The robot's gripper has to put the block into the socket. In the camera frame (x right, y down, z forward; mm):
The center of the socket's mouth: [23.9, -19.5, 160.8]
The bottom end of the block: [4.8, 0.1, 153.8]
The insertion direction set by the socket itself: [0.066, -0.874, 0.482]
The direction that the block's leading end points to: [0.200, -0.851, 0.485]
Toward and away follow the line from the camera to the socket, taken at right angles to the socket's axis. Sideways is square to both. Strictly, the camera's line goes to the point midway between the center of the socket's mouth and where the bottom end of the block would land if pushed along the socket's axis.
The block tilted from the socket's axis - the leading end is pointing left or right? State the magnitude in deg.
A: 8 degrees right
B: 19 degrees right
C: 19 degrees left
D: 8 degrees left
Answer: A

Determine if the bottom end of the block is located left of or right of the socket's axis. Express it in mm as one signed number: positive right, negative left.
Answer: -18

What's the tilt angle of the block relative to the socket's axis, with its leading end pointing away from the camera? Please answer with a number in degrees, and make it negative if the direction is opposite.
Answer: 1

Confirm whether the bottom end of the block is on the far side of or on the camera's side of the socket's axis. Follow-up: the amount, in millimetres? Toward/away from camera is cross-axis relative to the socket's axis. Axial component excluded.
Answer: far side, 2 mm
